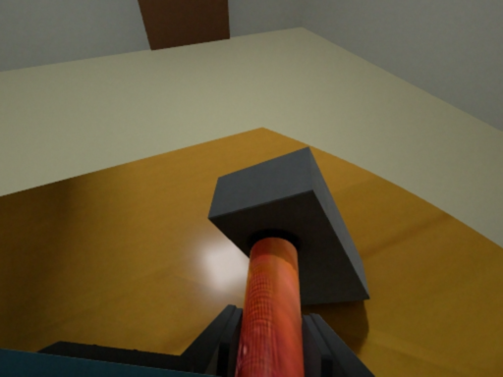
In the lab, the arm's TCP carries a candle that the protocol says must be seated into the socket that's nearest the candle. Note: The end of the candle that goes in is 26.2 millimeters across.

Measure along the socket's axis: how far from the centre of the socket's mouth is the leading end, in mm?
3.4 mm
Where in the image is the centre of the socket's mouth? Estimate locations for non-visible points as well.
(274, 244)
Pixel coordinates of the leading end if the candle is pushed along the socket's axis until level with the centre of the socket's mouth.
(273, 248)
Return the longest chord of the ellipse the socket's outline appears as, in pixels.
52
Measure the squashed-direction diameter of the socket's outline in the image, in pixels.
27
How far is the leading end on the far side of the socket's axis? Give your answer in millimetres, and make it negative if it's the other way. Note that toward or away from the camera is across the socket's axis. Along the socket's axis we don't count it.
4.3
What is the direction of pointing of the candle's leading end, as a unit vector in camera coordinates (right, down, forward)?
[0.09, -0.56, 0.82]
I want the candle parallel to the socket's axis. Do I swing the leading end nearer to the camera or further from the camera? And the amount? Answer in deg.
13° nearer
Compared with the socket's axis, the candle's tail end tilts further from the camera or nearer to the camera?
Nearer
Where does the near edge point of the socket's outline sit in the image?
(274, 229)
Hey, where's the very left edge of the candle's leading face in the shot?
(250, 252)
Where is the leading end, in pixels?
(273, 253)
